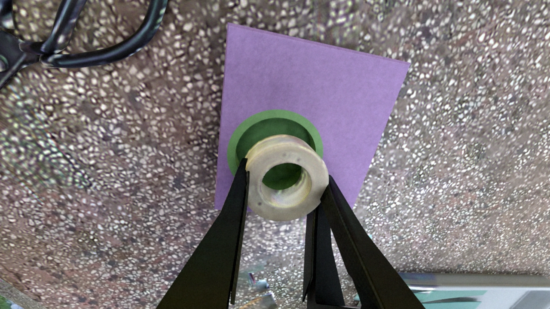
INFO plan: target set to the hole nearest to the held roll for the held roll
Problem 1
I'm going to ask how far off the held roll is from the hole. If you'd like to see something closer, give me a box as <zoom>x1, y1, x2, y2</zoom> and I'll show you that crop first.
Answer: <zoom>210, 90, 380, 260</zoom>
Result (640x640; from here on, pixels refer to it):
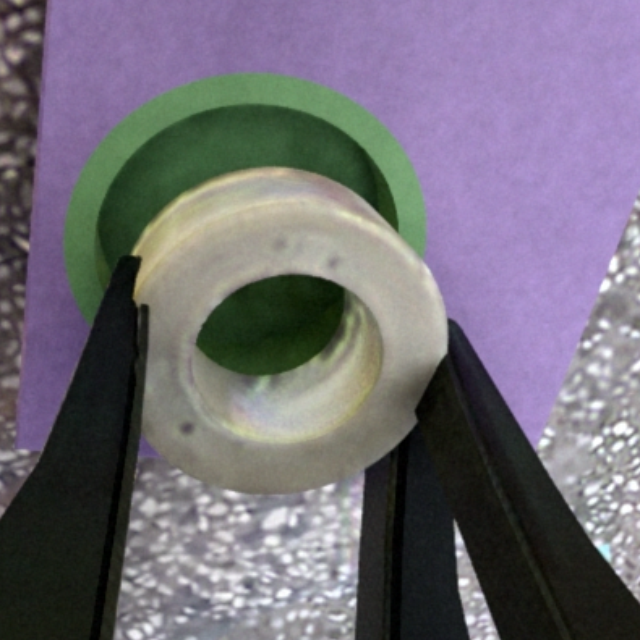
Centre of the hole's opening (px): (250, 251)
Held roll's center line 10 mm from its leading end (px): (277, 334)
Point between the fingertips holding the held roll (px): (276, 318)
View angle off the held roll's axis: 27°
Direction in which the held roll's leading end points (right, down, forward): [-0.15, -0.35, 0.92]
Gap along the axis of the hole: 3 mm
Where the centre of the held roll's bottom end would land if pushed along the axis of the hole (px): (261, 293)
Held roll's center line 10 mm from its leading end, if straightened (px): (275, 338)
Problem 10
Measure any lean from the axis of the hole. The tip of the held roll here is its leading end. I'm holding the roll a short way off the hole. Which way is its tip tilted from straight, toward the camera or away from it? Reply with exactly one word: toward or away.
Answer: away
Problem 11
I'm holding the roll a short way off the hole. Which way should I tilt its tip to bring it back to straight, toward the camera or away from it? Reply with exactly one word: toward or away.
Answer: toward
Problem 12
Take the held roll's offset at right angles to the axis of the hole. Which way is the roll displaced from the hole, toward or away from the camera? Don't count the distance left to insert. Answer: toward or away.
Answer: away
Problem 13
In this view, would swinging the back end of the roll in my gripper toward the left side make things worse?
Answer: No
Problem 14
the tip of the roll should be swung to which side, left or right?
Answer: right
